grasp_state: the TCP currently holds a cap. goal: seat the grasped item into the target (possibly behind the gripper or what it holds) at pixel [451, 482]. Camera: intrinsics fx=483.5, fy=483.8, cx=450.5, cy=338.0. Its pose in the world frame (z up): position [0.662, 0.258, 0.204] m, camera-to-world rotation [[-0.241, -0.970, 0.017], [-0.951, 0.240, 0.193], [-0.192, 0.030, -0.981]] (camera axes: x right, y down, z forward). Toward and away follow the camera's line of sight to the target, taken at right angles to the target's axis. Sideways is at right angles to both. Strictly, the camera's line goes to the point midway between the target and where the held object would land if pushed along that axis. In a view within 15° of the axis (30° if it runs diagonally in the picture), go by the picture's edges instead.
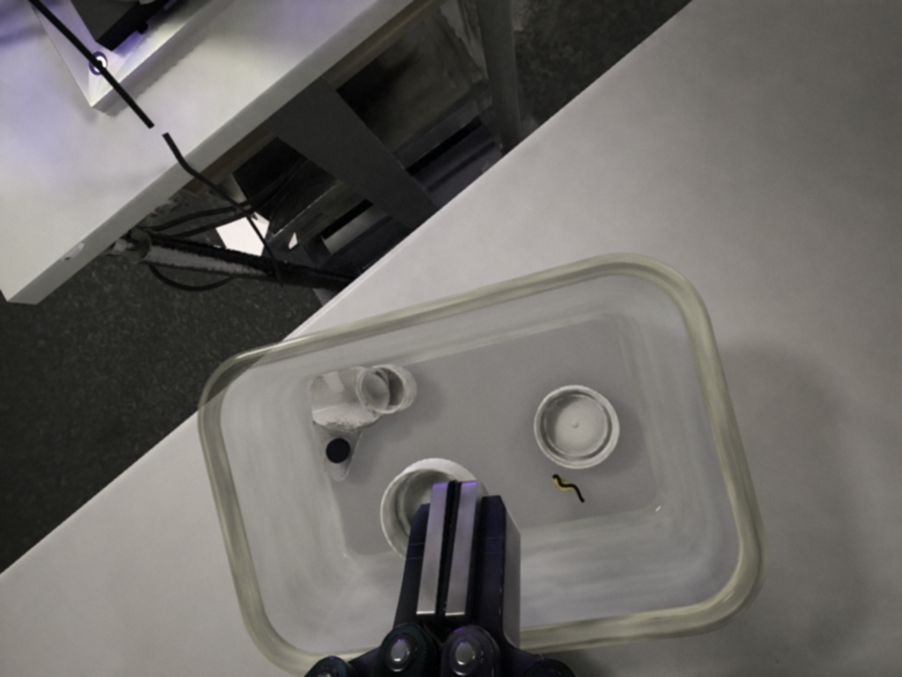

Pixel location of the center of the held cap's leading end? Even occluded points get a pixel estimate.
[438, 506]
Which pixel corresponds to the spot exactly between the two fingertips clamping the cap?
[470, 494]
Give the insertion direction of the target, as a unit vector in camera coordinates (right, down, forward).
[0.19, -0.03, 0.98]
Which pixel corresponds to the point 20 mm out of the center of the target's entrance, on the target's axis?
[437, 504]
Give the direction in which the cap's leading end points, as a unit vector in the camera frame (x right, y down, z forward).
[0.23, -0.07, 0.97]
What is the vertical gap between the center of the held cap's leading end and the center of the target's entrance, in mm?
3
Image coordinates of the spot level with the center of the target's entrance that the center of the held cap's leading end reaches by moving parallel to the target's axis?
[440, 503]
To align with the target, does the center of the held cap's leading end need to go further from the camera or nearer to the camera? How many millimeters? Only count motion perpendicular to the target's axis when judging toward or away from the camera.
8 mm nearer
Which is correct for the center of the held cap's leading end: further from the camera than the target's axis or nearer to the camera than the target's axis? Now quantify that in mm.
8 mm further
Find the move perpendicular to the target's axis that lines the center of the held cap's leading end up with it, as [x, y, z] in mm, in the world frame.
[6.0, -5.1, 0.0]
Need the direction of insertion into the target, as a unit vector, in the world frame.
[0.00, 0.00, -1.00]
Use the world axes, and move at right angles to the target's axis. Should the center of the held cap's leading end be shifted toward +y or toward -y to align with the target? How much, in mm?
5 mm -y
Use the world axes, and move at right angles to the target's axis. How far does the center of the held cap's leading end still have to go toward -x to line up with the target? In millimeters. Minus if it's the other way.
-6
